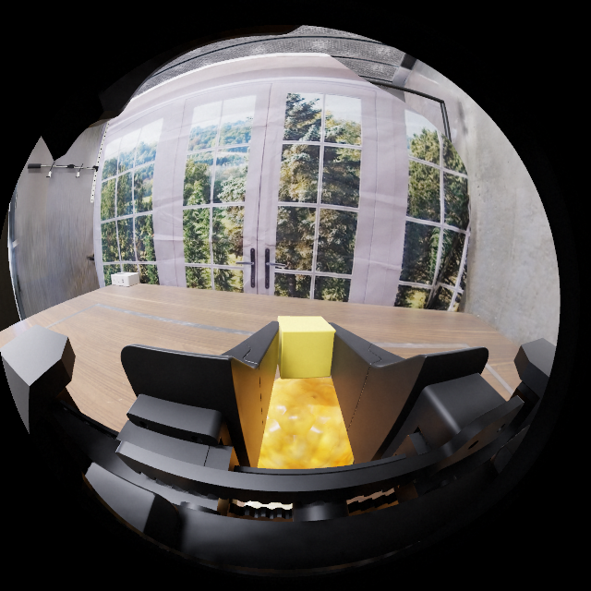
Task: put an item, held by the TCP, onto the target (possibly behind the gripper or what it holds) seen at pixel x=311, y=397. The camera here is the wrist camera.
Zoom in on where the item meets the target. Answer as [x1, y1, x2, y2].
[260, 280, 390, 410]
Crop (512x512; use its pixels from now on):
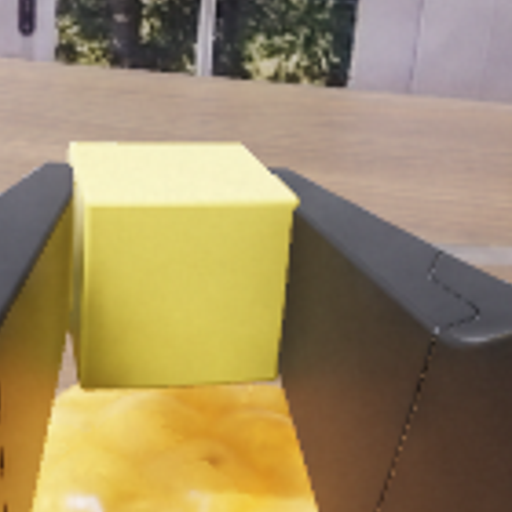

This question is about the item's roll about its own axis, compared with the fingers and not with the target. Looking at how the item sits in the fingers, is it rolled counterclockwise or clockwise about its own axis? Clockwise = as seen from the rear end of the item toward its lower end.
Counterclockwise

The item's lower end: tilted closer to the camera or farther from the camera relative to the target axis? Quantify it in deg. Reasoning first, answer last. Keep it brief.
Lower end at [163, 341]
20 mm back along its center line: [172, 203]
If it were straight, that would be at [174, 211]
The difference has a component of 9.3 px farther from the camera
At about 3.6 px/mm, that's 9.3 / 3.6 = 2.6 mm
Its rear end leans asin(2.6 / 20) = 7° that way, so its lower end points closer to the camera
Answer: Closer, 7°

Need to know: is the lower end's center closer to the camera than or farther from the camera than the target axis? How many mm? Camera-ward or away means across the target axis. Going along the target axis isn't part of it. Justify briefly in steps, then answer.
Lower end at [163, 341], target at [202, 463]
Gap along the axis ≈ 19.2 mm
Pushed straight on, it lands at [153, 443]
Its miss has a component of 14.9 px farther from the camera
Scale that way ≈ 4.62 px/mm
Offset = 14.9 / 4.62 = 3.2 mm
Answer: Farther, 3.2 mm

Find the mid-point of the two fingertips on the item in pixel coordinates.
[152, 202]

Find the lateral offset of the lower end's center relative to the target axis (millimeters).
8.0 mm
